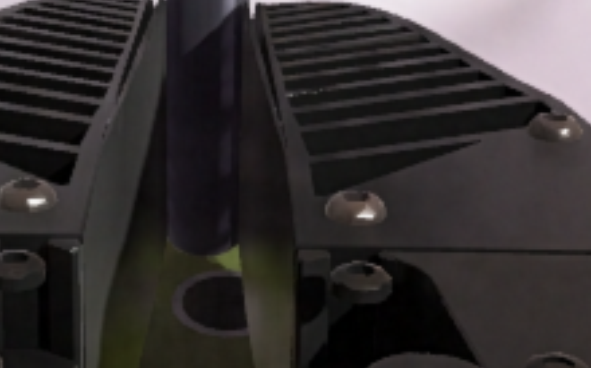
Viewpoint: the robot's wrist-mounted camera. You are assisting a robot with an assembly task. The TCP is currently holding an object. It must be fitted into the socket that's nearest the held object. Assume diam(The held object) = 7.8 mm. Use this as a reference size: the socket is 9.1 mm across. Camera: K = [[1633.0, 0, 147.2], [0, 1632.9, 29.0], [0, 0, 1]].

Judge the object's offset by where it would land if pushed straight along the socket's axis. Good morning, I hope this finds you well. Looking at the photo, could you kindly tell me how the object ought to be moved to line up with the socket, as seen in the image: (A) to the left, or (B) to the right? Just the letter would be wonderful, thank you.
B

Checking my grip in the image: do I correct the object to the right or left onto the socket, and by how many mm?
Right, 2.4 mm

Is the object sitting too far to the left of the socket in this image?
Yes

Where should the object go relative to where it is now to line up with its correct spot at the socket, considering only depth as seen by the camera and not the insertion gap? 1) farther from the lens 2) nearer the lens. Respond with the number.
2
